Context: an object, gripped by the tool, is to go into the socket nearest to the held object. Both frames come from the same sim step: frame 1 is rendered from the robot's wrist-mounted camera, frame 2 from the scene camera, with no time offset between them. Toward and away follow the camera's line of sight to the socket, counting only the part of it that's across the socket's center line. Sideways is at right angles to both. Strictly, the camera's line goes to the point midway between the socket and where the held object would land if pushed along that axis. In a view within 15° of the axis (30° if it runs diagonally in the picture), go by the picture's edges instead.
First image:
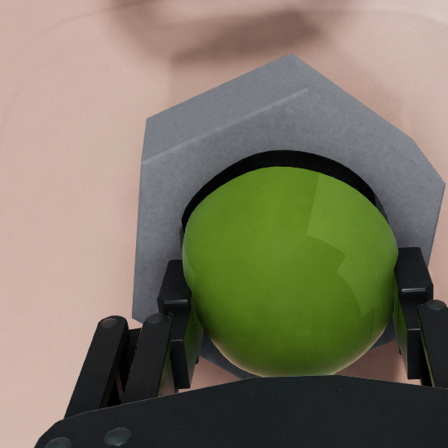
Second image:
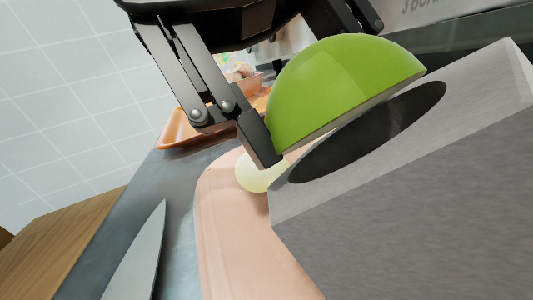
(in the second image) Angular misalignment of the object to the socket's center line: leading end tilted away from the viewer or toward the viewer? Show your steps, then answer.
If it were straight, the object would be seen about 83° from end-on
It's seen about 92° from end-on
Its tail end leans 92 - 83 = 9° away from the viewer, so its leading end points toward the viewer
=> Toward
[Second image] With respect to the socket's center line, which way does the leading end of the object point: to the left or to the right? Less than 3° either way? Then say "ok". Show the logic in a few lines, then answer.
Leading end at [336, 125]
20 mm back along its center line: [309, 81]
If it were straight, that would be at [303, 83]
The difference has a component of 6.1 px to the right
At about 2.85 px/mm, that's 6.1 / 2.85 = 2.1 mm
Its tail end leans asin(2.1 / 20) = 6° that way, so its leading end points to the left
=> Left
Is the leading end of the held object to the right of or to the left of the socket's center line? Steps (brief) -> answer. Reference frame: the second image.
Leading end at [336, 125], socket at [347, 136]
Gap along the axis ≈ 5.9 mm
Pushed straight in, it lands at [345, 137]
Its miss has a component of 1.9 px to the left
Scale that way ≈ 2.9 px/mm
Offset = 1.9 / 2.9 = 0.7 mm
=> Left
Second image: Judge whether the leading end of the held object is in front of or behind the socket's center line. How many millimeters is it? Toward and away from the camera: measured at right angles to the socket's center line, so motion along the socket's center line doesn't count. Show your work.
The second image: leading end at [336, 125], socket at [347, 136]
The first image: leading end at [290, 265], socket at [285, 253]
Let g be the gap along the axis, d the offset away from the second image's camera, and s the offset to the right in the second image
s ≈ -0.7 mm
In the second image it looks 5.8 mm out along the axis: 0.98 g + 0.2 d = 5.8
In the first image it looks 0.4 mm across the axis (right is positive): -0.68 d - 0.73 s = 0.4
Solving: g = 5.9 mm, d = 0.2 mm
=> Behind, 0.2 mm
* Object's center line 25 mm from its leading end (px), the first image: [283, 328]
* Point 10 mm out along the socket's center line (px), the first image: [290, 272]
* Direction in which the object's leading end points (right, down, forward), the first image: [0.11, -0.47, 0.88]
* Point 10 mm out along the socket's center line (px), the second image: [330, 115]
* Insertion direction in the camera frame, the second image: [0.61, 0.79, -0.01]
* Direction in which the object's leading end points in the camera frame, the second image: [0.48, 0.87, -0.12]
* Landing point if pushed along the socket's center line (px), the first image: [287, 254]
